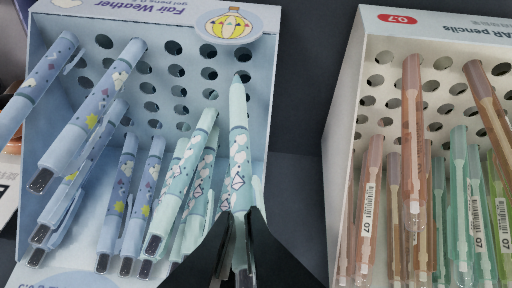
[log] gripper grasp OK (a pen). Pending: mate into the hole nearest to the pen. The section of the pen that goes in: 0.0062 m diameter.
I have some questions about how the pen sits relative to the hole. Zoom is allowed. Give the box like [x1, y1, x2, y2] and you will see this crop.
[200, 20, 300, 120]
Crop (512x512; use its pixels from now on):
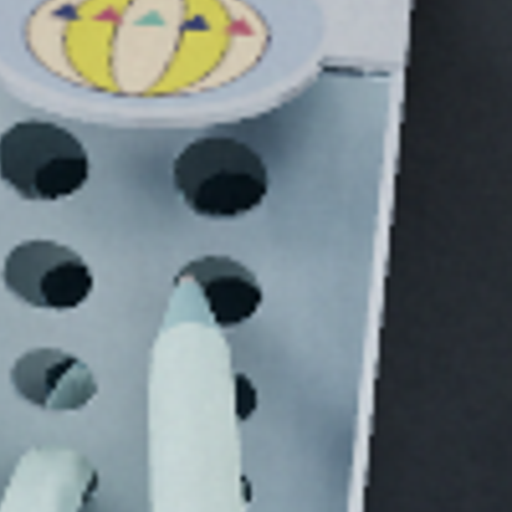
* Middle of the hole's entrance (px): (217, 293)
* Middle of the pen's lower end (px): (187, 281)
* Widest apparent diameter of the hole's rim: 91 px
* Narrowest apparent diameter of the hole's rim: 74 px
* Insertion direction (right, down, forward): [0.07, -0.72, 0.69]
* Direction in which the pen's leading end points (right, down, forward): [-0.07, -0.76, 0.65]
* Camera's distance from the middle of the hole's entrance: 24.3 cm
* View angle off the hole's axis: 36°
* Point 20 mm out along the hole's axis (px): (202, 391)
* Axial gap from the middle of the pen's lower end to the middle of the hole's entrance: 3 mm
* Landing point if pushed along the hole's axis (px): (189, 268)
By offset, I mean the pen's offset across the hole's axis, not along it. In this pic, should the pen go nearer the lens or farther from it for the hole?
Farther
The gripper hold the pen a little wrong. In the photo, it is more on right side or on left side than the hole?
Left side
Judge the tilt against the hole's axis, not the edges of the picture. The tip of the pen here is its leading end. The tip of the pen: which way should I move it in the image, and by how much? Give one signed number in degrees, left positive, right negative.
-8°
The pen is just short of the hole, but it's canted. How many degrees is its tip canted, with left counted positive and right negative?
+8°
